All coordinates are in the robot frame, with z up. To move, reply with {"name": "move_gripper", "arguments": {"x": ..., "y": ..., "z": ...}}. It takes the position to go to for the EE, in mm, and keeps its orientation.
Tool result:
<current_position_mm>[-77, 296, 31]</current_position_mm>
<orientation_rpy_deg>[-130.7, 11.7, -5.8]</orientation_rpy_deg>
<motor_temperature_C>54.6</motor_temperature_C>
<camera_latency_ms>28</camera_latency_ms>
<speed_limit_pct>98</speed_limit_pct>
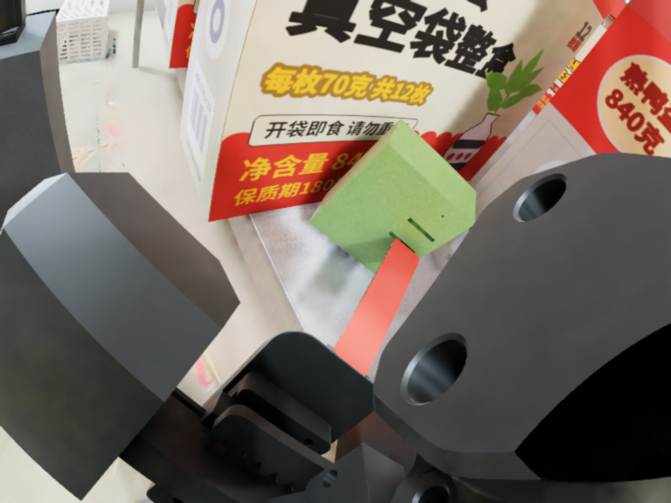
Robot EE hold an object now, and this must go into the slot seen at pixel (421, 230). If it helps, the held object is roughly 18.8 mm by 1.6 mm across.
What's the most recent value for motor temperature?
54.6 C
